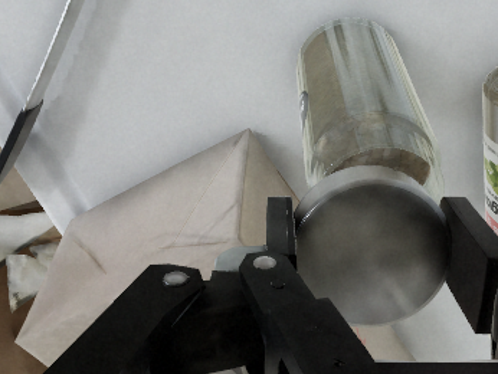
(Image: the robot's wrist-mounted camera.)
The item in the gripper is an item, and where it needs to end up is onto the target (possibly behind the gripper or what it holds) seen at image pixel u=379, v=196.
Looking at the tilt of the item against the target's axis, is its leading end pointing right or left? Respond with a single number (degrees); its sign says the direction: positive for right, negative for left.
-6
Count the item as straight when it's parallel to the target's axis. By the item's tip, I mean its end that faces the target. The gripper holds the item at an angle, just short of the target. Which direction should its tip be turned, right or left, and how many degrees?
Right, 6 degrees
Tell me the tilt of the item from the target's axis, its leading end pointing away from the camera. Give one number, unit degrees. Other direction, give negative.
+19
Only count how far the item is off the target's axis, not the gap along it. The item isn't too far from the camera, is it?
Yes, it is.
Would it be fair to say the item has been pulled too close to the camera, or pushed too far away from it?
pushed
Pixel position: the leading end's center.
(364, 238)
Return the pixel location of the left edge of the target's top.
(316, 210)
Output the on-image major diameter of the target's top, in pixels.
130 px
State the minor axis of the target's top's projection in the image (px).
98 px
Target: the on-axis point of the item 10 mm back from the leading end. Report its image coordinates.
(370, 252)
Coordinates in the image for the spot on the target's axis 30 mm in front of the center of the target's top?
(397, 268)
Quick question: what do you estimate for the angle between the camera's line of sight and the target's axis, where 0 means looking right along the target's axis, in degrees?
40°
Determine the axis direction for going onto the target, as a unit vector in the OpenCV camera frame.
[-0.02, -0.60, 0.80]
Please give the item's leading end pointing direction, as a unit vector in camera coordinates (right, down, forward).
[-0.03, -0.29, 0.96]
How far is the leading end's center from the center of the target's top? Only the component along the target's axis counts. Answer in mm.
11.6 mm
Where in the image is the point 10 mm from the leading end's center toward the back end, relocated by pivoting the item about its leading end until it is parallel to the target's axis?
(369, 263)
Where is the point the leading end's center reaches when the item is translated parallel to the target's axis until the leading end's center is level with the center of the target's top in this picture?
(359, 213)
